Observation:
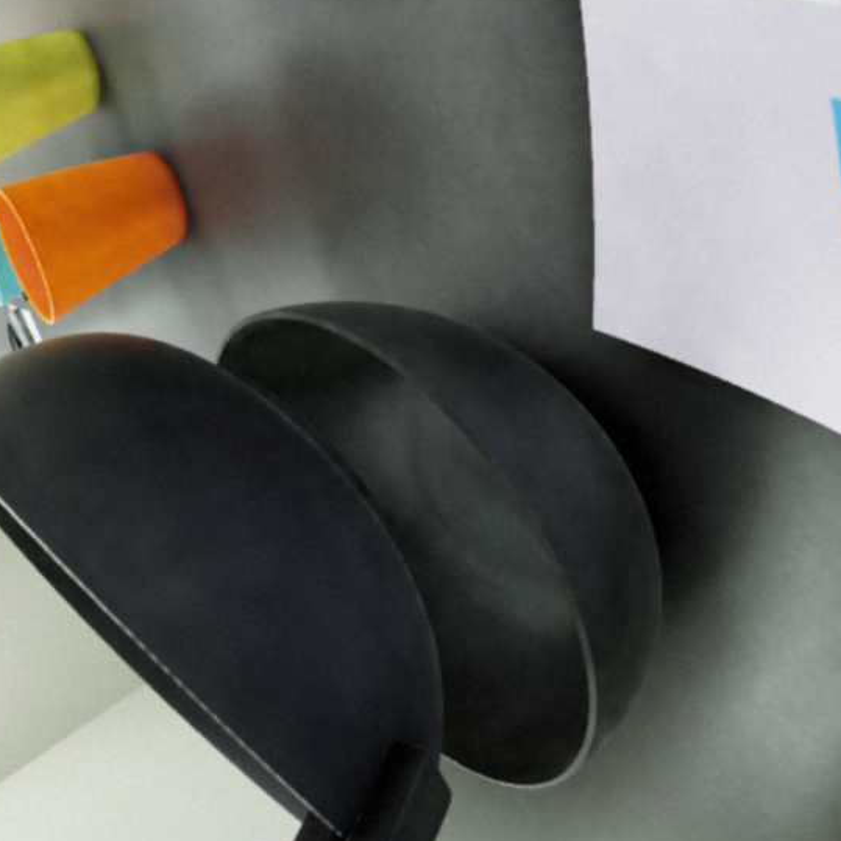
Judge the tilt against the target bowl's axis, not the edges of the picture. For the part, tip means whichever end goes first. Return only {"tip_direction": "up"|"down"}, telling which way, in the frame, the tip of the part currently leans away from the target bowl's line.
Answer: {"tip_direction": "up"}
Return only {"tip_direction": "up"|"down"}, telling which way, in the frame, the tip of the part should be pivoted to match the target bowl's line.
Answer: {"tip_direction": "down"}
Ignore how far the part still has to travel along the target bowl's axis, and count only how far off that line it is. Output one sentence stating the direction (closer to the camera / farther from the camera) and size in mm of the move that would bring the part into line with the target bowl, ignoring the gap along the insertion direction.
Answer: Move it 6.5 mm farther from the camera.
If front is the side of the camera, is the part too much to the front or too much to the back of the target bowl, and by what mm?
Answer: Too much to the front, 6.5 mm.
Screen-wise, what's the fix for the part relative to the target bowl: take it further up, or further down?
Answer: Take it further down on the screen.
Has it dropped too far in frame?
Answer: No
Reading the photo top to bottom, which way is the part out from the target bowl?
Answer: Toward the top
